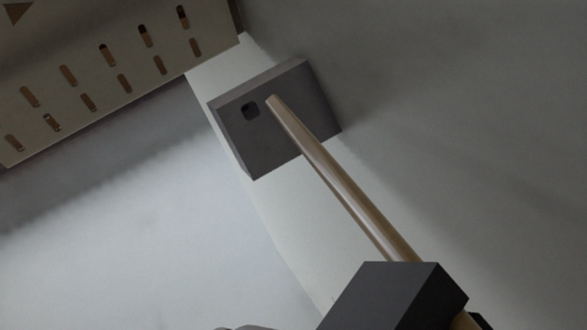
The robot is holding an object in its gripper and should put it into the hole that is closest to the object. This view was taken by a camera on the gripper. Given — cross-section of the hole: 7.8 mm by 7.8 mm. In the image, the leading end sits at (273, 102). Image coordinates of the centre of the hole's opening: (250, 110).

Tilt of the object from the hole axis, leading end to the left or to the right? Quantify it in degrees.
right, 5°

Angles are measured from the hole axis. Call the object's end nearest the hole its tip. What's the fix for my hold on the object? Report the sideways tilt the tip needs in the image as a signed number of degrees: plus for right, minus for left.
-5°

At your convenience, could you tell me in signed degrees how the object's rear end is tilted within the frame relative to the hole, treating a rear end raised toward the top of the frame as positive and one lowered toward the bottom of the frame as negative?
-4°

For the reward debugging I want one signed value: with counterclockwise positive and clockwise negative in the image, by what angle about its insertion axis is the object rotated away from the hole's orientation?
16°

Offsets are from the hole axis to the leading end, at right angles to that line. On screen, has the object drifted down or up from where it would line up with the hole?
Up

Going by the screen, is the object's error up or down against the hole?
The error is up on the screen.

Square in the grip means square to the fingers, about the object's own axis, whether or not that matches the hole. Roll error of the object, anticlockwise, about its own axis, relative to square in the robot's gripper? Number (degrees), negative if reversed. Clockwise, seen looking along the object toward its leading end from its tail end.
2
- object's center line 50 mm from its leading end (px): (291, 124)

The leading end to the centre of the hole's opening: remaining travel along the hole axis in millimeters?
Unclear when looking along the axis: probably 20 to 54 mm. A look from the side would help.
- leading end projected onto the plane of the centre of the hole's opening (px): (261, 97)
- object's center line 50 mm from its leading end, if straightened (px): (303, 114)
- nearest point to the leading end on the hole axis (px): (261, 116)
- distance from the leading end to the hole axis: 8.0 mm
